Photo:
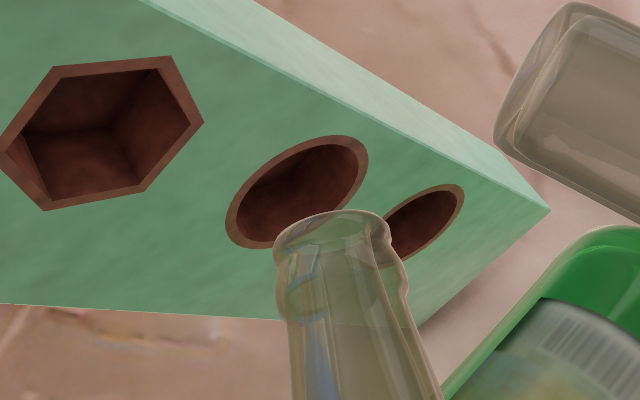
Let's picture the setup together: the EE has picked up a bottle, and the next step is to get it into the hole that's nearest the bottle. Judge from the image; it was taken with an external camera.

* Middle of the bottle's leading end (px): (328,233)
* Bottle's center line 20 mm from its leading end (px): (347,317)
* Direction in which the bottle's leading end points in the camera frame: [-0.19, -0.88, 0.43]
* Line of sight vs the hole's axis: 59.5°
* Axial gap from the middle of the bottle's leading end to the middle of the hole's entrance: 12.3 mm
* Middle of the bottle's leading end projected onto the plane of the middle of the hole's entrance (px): (302,194)
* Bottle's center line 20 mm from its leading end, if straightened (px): (375,302)

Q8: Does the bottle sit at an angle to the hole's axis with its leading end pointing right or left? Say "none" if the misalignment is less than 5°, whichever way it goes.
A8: Right

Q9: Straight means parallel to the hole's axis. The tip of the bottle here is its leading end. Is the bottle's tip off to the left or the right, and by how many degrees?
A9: The right, 19.8°

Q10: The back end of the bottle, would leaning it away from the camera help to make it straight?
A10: No

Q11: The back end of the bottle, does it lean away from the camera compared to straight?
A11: Yes
